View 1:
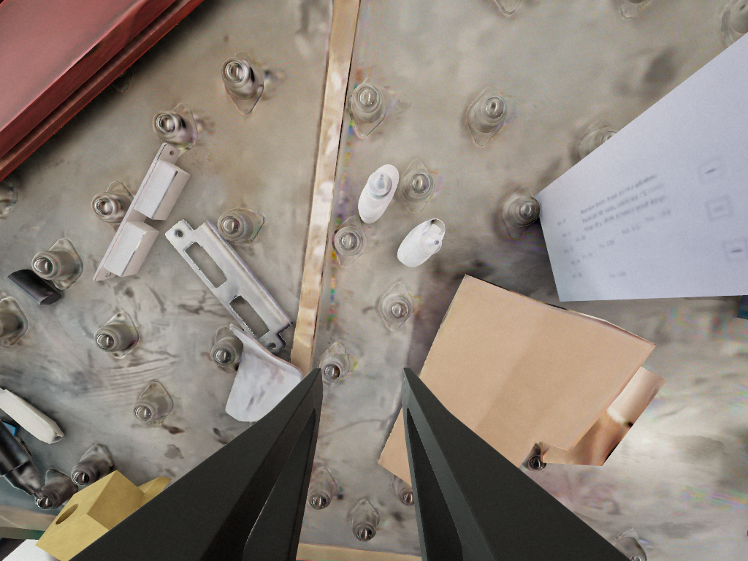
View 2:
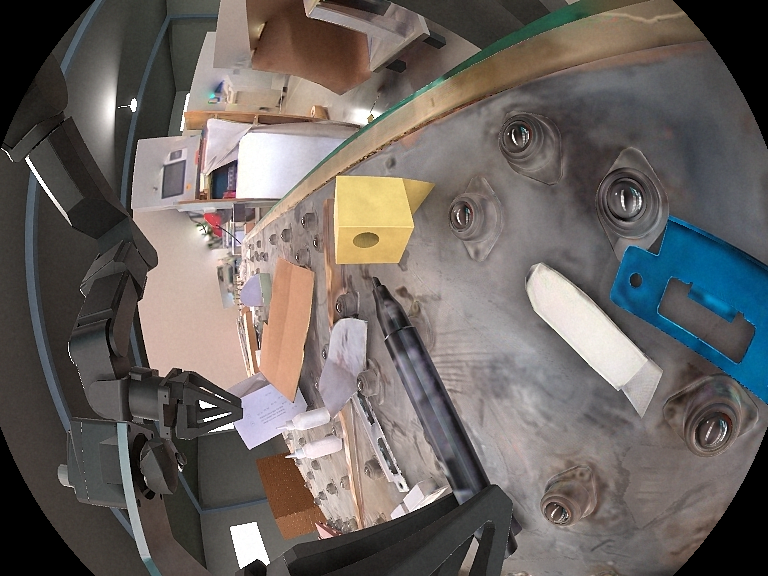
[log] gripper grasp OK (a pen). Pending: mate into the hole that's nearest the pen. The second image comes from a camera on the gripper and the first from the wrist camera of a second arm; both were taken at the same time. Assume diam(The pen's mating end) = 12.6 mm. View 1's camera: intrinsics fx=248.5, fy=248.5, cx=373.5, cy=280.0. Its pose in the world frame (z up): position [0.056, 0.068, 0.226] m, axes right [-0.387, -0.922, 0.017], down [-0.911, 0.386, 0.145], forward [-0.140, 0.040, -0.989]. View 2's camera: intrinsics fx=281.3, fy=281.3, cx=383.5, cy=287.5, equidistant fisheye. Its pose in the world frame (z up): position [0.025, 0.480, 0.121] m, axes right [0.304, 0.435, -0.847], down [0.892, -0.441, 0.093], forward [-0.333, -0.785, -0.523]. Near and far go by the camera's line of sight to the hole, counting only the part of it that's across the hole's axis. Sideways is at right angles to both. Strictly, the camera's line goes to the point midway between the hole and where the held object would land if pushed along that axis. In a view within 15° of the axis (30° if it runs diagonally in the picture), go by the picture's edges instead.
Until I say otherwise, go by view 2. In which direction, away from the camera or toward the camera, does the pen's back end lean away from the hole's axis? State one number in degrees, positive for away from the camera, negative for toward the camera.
-1

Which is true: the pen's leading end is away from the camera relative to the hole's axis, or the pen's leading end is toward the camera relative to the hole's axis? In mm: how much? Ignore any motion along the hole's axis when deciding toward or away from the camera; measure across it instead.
toward, 2 mm

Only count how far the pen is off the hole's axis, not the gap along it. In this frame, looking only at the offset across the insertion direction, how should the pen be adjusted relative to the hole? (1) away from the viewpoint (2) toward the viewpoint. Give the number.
1
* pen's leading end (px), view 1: (42, 497)
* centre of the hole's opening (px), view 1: (67, 513)
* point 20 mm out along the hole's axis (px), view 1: (47, 499)
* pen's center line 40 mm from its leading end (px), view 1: (8, 457)
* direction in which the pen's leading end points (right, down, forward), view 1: [0.51, 0.86, 0.10]
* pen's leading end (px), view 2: (373, 277)
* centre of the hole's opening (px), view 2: (366, 240)
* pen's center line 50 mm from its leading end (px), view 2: (419, 376)
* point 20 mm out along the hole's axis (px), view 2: (370, 274)
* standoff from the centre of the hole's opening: 23 mm
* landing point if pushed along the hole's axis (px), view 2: (368, 237)
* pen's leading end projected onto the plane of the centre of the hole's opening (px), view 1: (65, 514)

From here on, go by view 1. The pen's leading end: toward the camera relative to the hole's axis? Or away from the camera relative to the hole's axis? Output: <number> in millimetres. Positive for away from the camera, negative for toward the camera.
2

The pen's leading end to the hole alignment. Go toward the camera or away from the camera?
toward

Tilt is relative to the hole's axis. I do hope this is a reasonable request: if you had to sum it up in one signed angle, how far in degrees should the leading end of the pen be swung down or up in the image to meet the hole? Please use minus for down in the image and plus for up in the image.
+9°
